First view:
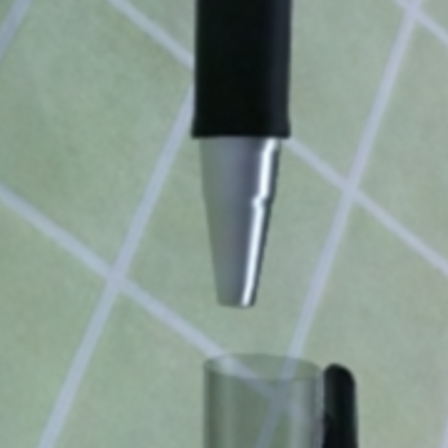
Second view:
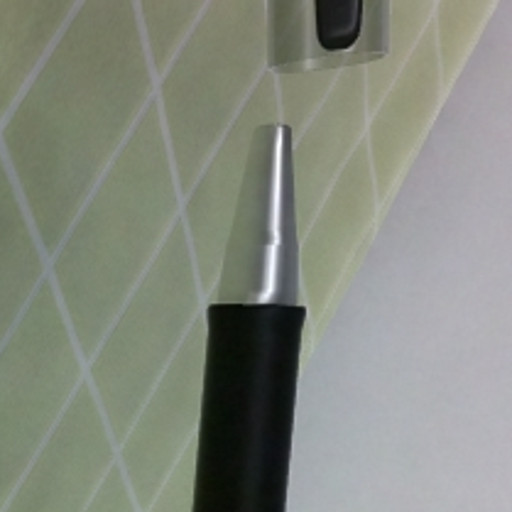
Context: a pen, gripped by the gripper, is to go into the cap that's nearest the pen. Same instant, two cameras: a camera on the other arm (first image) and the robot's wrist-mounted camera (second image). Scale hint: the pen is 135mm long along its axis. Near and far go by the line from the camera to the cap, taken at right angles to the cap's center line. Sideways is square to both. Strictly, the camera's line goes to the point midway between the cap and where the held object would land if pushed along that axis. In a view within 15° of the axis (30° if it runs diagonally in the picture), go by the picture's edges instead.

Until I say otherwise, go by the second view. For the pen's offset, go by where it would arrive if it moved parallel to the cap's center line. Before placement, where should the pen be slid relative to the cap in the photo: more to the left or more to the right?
It should be slid more to the right.
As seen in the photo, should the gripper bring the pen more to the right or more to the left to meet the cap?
It should bring it more to the right.
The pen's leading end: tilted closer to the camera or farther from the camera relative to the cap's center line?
farther
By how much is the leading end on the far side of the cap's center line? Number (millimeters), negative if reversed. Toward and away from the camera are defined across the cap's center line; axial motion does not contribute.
0
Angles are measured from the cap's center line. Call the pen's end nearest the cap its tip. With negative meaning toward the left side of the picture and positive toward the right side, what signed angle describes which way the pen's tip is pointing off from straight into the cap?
+5°
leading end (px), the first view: [235, 306]
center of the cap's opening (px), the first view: [261, 366]
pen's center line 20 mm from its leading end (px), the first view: [241, 88]
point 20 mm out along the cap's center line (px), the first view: [265, 141]
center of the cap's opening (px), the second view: [327, 62]
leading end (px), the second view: [272, 125]
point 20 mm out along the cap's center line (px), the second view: [326, 301]
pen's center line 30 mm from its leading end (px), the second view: [242, 467]
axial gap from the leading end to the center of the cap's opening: 5 mm
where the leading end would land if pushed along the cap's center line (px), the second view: [272, 70]
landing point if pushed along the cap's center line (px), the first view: [235, 355]
